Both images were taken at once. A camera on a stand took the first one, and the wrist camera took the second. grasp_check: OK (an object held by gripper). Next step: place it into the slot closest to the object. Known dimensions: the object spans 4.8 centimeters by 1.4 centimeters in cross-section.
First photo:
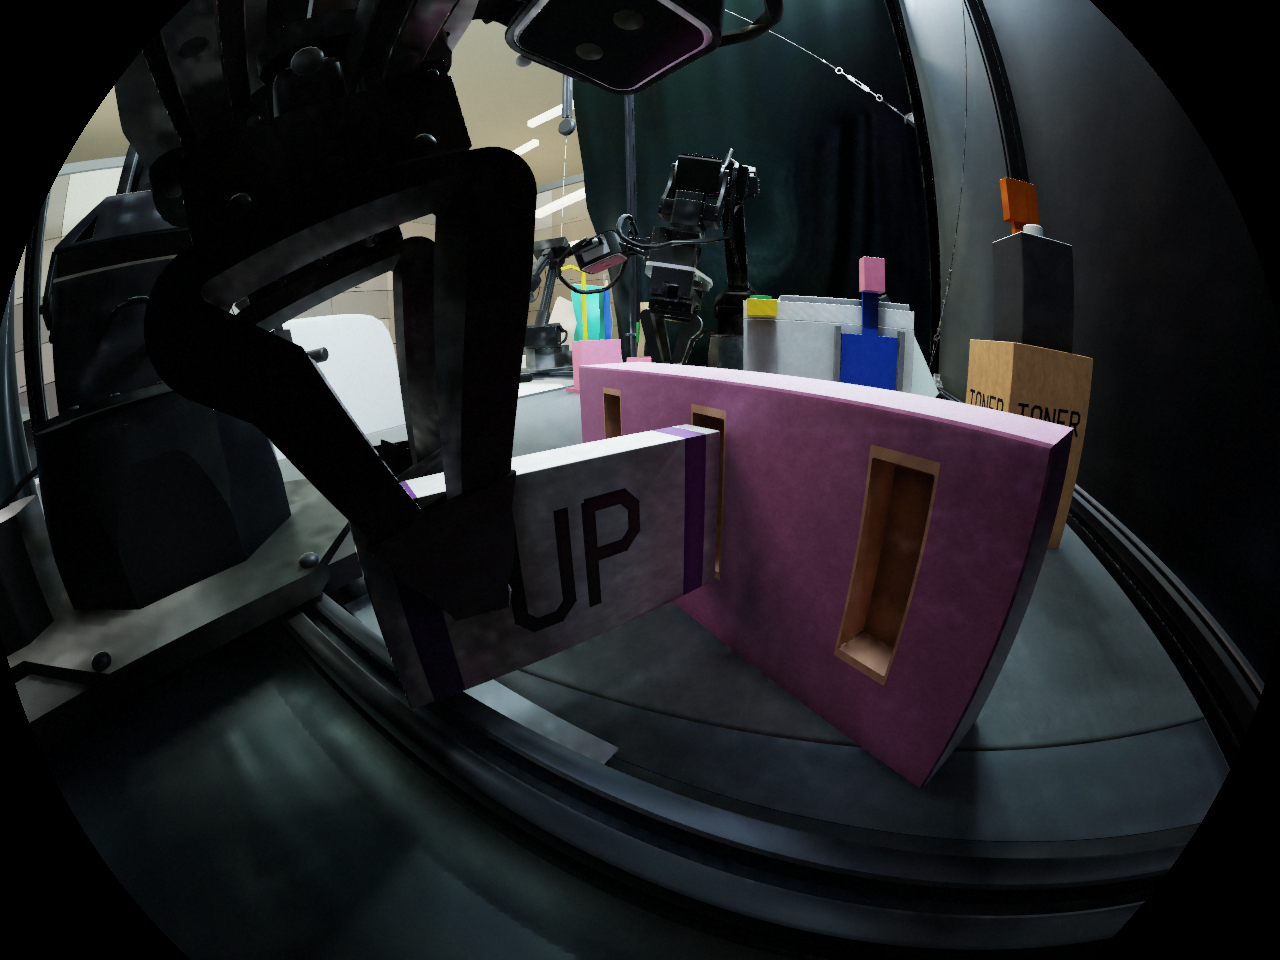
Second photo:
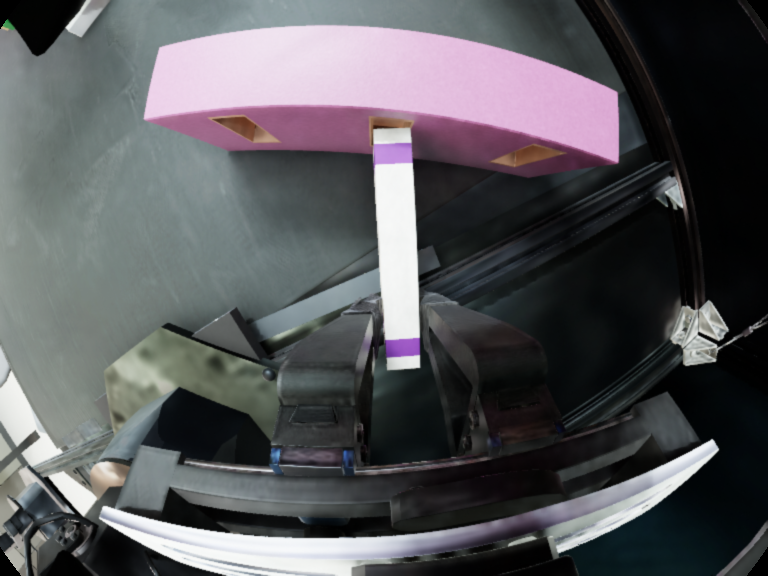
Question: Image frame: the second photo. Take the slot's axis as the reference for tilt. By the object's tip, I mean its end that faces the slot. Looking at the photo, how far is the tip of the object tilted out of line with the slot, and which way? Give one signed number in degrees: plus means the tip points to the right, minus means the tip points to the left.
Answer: -8°
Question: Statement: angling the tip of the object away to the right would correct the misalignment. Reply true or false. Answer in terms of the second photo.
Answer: true
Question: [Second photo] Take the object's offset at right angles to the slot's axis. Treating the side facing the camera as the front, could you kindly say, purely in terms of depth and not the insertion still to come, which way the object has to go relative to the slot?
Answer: Toward the front
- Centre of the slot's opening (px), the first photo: [706, 493]
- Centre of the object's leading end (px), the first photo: [701, 504]
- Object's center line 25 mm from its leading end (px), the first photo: [637, 526]
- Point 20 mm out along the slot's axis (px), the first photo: [651, 507]
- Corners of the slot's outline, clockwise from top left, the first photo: [692, 412], [724, 419], [718, 572], [691, 555]
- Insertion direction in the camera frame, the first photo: [0.87, -0.17, 0.47]
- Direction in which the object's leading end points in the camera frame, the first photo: [0.78, -0.21, 0.59]
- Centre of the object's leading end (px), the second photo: [388, 141]
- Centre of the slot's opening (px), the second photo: [388, 135]
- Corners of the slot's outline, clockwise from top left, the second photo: [370, 118], [411, 122], [400, 148], [371, 145]
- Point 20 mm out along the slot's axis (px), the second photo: [384, 179]
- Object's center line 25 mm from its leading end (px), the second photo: [391, 196]
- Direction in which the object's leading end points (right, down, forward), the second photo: [-0.06, -0.97, -0.23]
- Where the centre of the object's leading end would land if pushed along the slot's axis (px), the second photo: [389, 137]
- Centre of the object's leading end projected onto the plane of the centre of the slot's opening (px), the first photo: [707, 502]
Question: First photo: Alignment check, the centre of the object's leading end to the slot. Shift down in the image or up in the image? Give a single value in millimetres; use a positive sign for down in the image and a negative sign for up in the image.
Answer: -2.7
